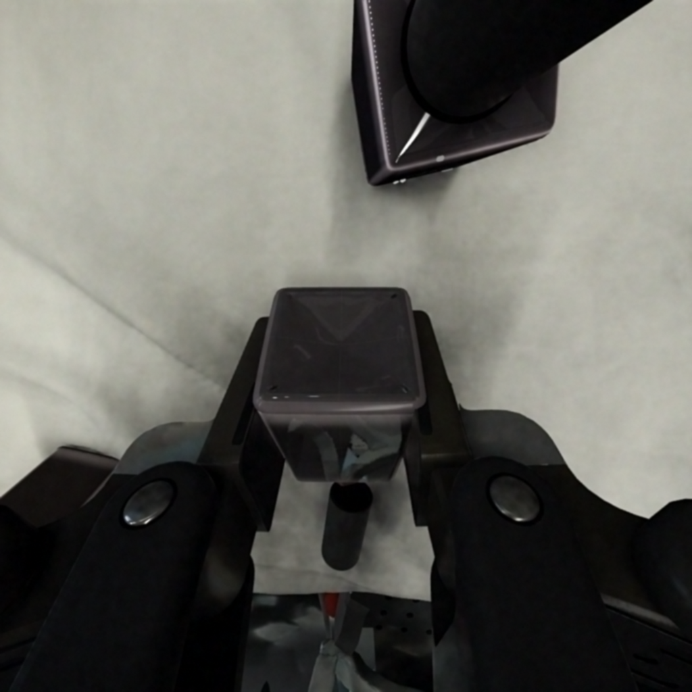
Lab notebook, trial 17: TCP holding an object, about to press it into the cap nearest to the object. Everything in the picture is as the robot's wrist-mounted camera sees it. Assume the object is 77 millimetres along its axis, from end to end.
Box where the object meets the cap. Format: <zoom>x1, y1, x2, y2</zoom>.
<zoom>240, 340, 440, 540</zoom>
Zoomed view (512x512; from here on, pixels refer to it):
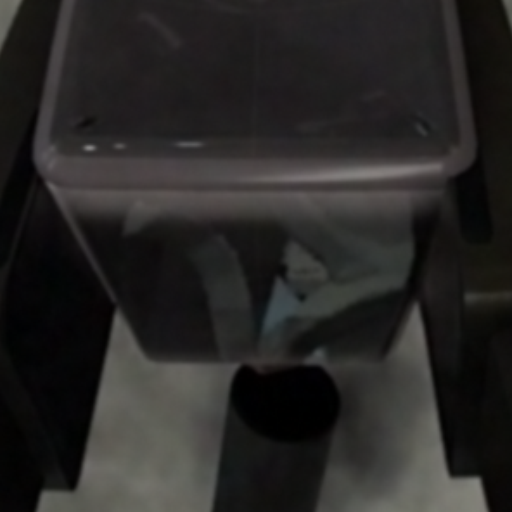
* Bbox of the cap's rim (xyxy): [238, 355, 331, 436]
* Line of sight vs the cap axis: 41 deg
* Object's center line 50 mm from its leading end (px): (265, 172)
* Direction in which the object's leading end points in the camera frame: [0.01, 0.60, 0.80]
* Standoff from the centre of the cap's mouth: 13.0 mm
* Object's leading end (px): (270, 327)
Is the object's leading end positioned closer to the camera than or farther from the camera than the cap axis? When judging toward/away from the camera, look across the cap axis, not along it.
Closer
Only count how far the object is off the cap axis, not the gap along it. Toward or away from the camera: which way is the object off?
Toward the camera
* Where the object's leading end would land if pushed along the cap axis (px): (259, 391)
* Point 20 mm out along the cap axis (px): (304, 292)
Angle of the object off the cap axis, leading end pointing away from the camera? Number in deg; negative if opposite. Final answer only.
29
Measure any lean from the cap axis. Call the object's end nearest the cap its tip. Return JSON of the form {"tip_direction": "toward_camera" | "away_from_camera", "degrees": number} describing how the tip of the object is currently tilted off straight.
{"tip_direction": "away_from_camera", "degrees": 29}
